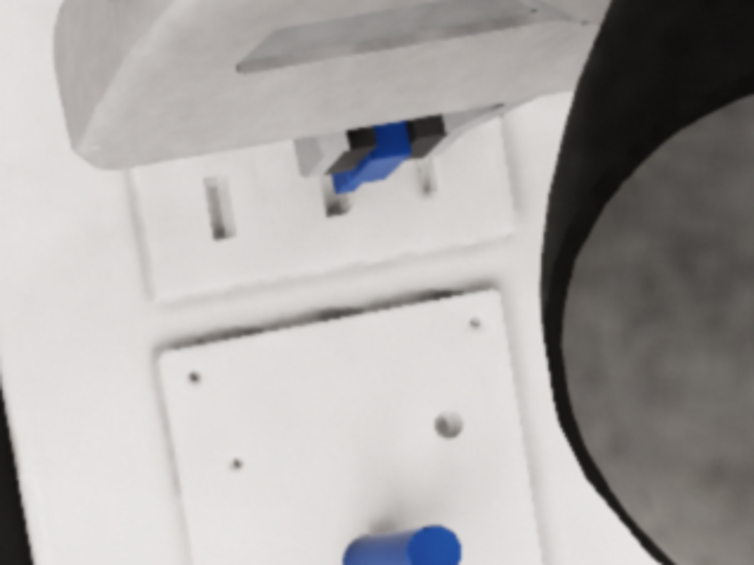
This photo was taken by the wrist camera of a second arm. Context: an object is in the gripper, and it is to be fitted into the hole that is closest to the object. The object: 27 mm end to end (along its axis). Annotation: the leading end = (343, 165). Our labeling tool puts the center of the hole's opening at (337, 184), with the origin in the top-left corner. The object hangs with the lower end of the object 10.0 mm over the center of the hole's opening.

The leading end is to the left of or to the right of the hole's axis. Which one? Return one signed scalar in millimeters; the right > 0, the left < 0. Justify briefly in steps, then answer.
Leading end at (343, 165), hole at (337, 184)
Gap along the axis ≈ 10.0 mm
Pushed straight in, it lands at (329, 178)
Its miss has a component of 8.4 px to the left
Scale that way ≈ 3.18 px/mm
Offset = 8.4 / 3.18 = 2.6 mm
Answer: -2.6
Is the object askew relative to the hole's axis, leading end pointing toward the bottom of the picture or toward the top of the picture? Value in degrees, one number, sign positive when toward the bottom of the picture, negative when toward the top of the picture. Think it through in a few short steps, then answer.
Leading end at (343, 165)
20 mm back along its center line: (374, 132)
If it were straight, that would be at (373, 138)
The difference has a component of 5.3 px toward the top of the picture
At about 3.56 px/mm, that's 5.3 / 3.56 = 1.5 mm
Its rear end leans asin(1.5 / 20) = 4° that way, so its leading end points toward the bottom of the picture
Answer: +4
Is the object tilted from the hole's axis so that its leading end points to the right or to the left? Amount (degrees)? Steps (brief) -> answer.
Leading end at (343, 165)
20 mm back along its center line: (374, 132)
If it were straight, that would be at (373, 138)
The difference has a component of 0.3 px to the right
At about 3.48 px/mm, that's 0.3 / 3.48 = 0.1 mm
Its rear end leans asin(0.1 / 20) = 0° that way
Answer: 0°
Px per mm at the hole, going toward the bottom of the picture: 3.3
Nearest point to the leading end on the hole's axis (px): (351, 172)
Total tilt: 4°
